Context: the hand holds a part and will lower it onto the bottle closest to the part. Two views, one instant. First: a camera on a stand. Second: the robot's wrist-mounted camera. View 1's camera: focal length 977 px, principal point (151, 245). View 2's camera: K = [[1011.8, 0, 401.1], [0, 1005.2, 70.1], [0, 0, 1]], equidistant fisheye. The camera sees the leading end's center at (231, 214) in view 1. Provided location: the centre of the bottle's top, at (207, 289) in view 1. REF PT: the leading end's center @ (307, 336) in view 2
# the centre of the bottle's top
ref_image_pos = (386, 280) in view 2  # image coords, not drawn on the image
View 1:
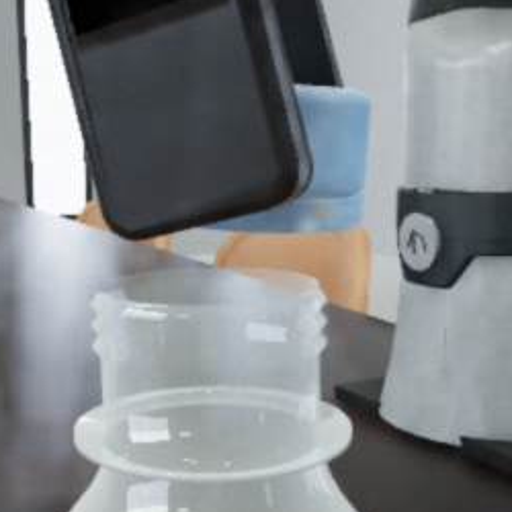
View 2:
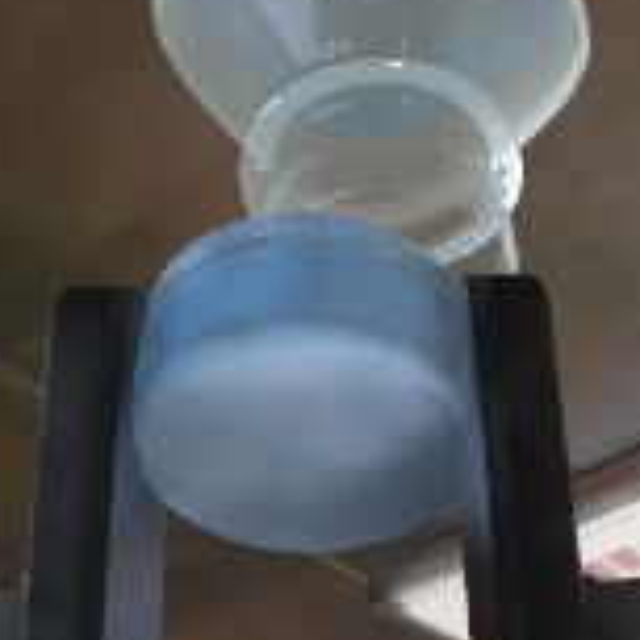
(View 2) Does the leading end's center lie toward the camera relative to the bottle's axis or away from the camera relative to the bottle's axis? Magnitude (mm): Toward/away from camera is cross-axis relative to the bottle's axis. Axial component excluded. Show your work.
View 2: leading end at (307, 336), bottle at (386, 280)
View 1: leading end at (231, 214), bottle at (207, 289)
Let g be the gap along the axis, d the offset away from view 2's camera, and s the offset to the right in view 2
s ≈ -7.9 mm
In view 2 it looks 5.1 mm out along the axis: 0.73 g + 0.69 d + 0.04 s = 5.1
In view 1 it looks 3.1 mm across the axis (right is positive): -0.95 d - 0.32 s = 3.1
Solving: g = 8.0 mm, d = -0.6 mm
Answer: toward, 0.6 mm
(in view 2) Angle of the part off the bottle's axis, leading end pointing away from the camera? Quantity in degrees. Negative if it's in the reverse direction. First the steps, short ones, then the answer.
If it were straight, the part would be seen about 50° from end-on
It's seen about 44° from end-on
Its rear end leans 50 - 44 = 6° toward the camera, so its leading end points away from the camera
Answer: 6
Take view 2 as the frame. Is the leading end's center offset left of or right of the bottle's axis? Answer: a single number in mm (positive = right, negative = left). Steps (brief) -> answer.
Leading end at (307, 336), bottle at (386, 280)
Gap along the axis ≈ 7.9 mm
Pushed straight on, it lands at (308, 277)
Its miss has a component of 78.2 px left
Scale that way ≈ 9.87 px/mm
Offset = 78.2 / 9.87 = 7.9 mm
Answer: -7.9
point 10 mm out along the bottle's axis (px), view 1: (205, 202)
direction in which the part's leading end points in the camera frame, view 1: [-0.06, 0.99, 0.16]
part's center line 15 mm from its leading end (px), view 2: (303, 455)
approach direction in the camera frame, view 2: [-0.05, -0.57, 0.82]
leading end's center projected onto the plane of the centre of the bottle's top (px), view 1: (233, 278)
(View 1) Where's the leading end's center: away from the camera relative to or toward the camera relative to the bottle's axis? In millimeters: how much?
away, 7.4 mm
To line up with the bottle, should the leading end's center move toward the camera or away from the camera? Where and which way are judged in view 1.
toward
